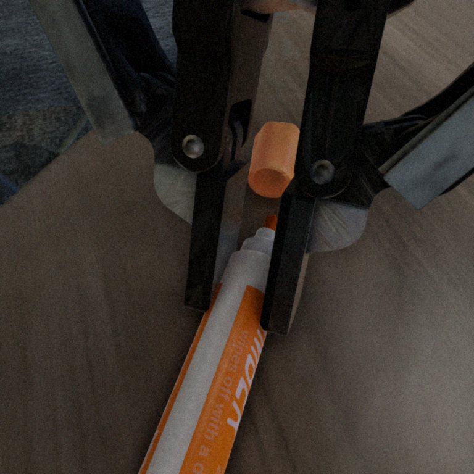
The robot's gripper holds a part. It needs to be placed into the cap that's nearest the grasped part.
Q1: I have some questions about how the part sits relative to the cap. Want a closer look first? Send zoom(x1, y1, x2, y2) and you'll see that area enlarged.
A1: zoom(210, 110, 410, 310)
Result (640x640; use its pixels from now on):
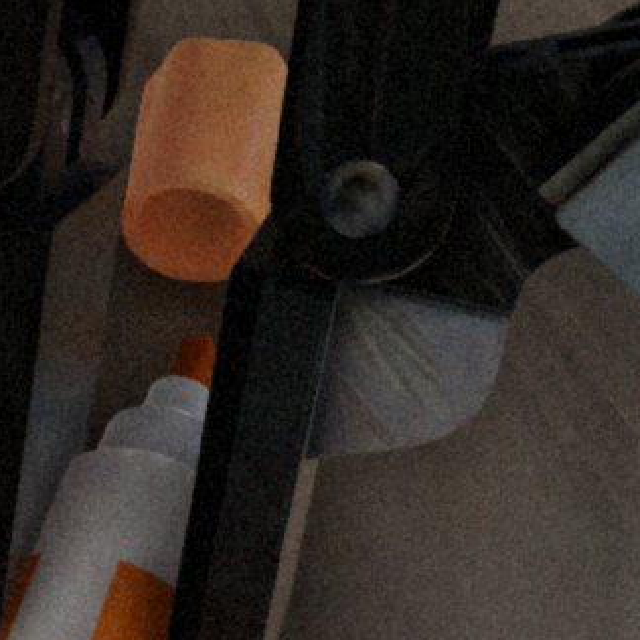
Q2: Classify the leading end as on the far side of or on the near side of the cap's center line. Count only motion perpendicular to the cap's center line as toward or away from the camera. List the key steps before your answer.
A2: Leading end at [202, 346], cap at [190, 233]
Gap along the axis ≈ 17.5 mm
Pushed straight in, it lands at [232, 225]
Its miss has a component of 17.9 px to the near side
Scale that way ≈ 6.53 px/mm
Offset = 17.9 / 6.53 = 2.7 mm
Answer: near side
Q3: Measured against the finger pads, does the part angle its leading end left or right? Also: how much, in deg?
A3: 0°
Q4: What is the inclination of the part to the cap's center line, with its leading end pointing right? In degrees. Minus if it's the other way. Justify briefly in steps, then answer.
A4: Leading end at [202, 346]
30 mm back along its center line: [113, 597]
If it were straight, that would be at [140, 604]
The difference has a component of 27.9 px left
At about 11.47 px/mm, that's 27.9 / 11.47 = 2.4 mm
Its rear end leans asin(2.4 / 30) = 5° that way, so its leading end points right
Answer: 5
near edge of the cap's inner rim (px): [200, 191]
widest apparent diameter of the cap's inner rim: 116 px
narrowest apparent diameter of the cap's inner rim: 82 px
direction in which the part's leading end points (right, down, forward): [0.31, -0.76, 0.58]
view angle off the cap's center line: 46°
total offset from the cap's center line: 5.0 mm
